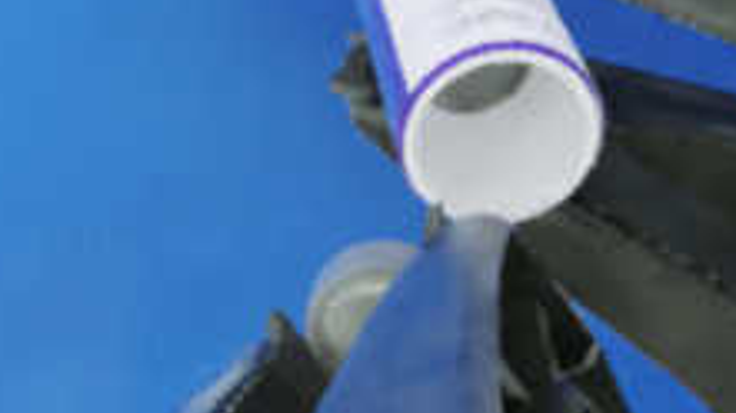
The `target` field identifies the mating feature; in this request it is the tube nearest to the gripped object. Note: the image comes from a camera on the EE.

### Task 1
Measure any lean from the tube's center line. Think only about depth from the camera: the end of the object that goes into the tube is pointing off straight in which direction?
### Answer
Away from the camera
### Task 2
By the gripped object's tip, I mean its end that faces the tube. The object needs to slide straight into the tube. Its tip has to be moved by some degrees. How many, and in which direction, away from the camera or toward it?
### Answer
9 degrees, toward the camera.
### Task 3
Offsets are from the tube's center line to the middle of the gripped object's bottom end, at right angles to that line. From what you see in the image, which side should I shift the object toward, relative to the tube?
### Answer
The right
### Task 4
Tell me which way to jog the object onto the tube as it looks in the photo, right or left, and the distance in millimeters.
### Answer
Right, 9.2 millimeters
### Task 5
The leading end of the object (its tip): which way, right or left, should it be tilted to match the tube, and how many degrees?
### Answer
Left, 10°
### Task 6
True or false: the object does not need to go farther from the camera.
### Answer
True
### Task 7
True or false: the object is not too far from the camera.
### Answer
False
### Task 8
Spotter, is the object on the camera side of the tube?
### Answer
No
